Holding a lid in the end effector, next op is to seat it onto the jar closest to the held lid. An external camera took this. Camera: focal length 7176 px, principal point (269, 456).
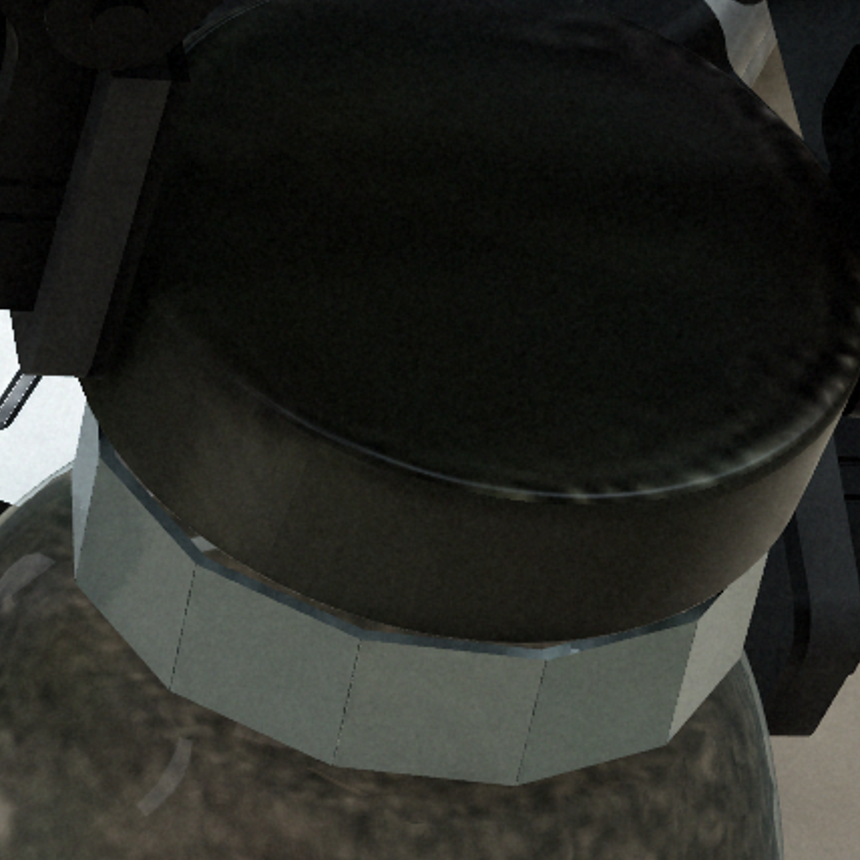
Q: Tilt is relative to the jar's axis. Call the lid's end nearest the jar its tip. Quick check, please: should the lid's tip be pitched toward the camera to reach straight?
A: Yes
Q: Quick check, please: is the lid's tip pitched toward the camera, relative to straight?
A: No
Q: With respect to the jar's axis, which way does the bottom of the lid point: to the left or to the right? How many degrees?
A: 3° left
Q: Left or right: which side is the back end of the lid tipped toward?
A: Right
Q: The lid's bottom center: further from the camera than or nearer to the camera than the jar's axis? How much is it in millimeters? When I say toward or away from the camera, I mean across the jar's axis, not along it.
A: 4.2 mm further
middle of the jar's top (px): (434, 438)
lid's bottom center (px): (440, 365)
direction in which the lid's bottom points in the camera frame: [-0.21, 0.70, 0.68]
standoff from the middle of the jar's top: 4.8 mm
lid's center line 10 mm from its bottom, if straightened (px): (462, 273)
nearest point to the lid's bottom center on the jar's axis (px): (444, 394)
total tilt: 8°
